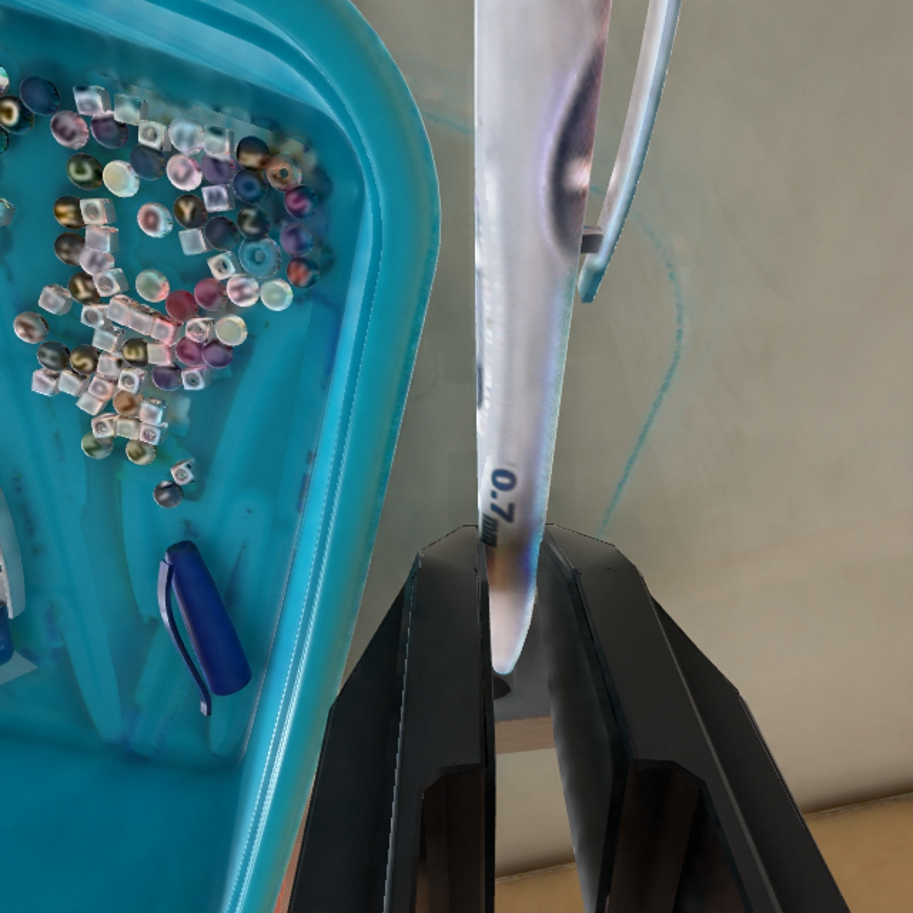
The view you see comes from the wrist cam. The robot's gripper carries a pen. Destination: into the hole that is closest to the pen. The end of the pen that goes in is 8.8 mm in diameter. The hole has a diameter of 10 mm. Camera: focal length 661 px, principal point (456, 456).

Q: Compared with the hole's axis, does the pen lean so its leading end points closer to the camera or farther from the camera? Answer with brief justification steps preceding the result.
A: If it were straight, the pen would be seen about 16° from end-on
It's seen about 30° from end-on
Its rear end leans 30 - 16 = 14° farther from the camera, so its leading end points closer to the camera
Answer: closer
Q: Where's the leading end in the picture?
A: (503, 667)
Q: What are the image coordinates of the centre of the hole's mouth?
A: (490, 672)
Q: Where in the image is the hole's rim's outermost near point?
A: (489, 699)
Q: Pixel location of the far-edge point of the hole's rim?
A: (491, 647)
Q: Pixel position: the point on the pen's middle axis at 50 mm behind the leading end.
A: (515, 477)
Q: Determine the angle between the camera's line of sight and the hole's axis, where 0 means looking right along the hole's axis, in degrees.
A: 16°
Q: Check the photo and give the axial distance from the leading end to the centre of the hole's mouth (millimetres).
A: 3.9 mm
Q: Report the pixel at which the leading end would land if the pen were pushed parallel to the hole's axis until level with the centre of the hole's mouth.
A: (502, 673)
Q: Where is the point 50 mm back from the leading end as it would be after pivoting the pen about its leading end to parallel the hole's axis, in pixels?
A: (511, 549)
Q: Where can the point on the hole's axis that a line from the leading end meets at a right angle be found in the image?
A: (490, 667)
